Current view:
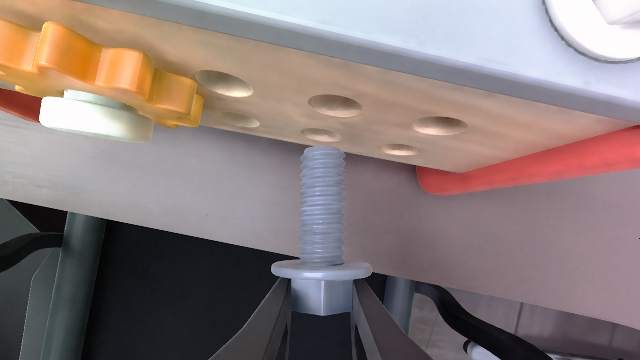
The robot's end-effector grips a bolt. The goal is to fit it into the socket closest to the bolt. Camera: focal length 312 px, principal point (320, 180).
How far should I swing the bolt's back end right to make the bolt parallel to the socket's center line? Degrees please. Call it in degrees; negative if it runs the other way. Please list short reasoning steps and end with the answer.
Leading end at (324, 150)
50 mm back along its center line: (322, 300)
If it were straight, that would be at (301, 298)
The difference has a component of 21.5 px right
At about 3.07 px/mm, that's 21.5 / 3.07 = 7.0 mm
Its back end leans asin(7.0 / 50) = 8° that way, so its leading end points left
Answer: -8
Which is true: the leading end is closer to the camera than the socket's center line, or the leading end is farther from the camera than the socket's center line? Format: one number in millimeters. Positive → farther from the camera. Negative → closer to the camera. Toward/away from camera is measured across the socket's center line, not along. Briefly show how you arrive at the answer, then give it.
Leading end at (324, 150), socket at (335, 106)
Gap along the axis ≈ 11.9 mm
Pushed straight in, it lands at (329, 118)
Its miss has a component of 12.9 px farther from the camera
Scale that way ≈ 1.09 px/mm
Offset = 12.9 / 1.09 = 11.8 mm
Answer: +11.8
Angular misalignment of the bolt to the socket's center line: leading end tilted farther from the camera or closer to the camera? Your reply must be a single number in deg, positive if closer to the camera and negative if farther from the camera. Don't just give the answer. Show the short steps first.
If it were straight, the bolt would be seen about 76° from end-on
It's seen about 76° from end-on
Its back end leans 76 - 76 = 0°
Answer: 0
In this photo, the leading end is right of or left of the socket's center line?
left
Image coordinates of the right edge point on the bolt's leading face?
(344, 150)
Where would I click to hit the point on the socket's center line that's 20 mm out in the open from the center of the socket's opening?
(325, 167)
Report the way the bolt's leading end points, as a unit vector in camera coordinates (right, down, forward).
[0.01, -0.99, 0.16]
